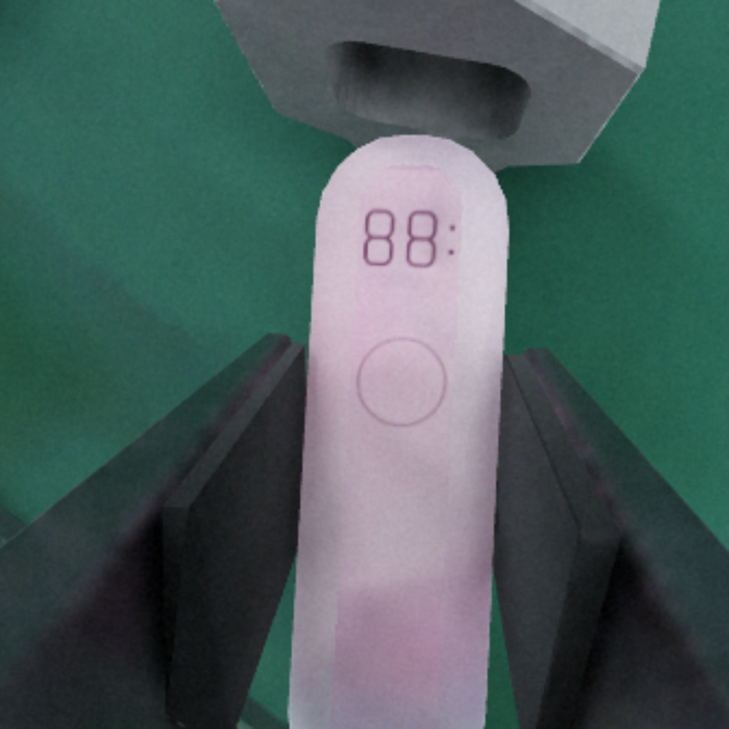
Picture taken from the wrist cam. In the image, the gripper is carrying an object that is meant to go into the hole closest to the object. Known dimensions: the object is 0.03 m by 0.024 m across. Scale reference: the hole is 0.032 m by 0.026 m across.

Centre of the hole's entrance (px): (427, 96)
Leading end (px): (417, 165)
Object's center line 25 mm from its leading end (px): (409, 314)
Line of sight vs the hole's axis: 68°
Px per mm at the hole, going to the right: 6.2
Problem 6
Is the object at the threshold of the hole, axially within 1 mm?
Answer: No
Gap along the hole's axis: 10.2 mm
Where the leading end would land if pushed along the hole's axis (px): (427, 97)
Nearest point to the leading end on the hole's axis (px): (416, 165)
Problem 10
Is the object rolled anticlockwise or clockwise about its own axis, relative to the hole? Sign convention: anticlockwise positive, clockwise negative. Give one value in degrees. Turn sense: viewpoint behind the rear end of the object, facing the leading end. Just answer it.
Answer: 2
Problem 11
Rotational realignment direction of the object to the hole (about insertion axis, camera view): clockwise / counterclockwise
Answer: clockwise
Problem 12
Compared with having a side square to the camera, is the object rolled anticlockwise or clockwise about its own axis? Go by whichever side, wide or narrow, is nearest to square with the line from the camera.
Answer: Anticlockwise
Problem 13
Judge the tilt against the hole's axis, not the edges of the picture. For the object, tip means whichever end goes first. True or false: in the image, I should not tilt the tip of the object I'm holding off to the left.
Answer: True
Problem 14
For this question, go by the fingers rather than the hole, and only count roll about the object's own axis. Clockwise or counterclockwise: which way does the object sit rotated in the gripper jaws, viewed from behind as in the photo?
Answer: Counterclockwise
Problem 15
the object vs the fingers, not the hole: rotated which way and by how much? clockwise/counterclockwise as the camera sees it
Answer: counterclockwise, 2°
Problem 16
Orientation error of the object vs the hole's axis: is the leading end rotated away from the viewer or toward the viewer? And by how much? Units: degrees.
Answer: 15° away
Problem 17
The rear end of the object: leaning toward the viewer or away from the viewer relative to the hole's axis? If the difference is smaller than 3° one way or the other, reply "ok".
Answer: Toward
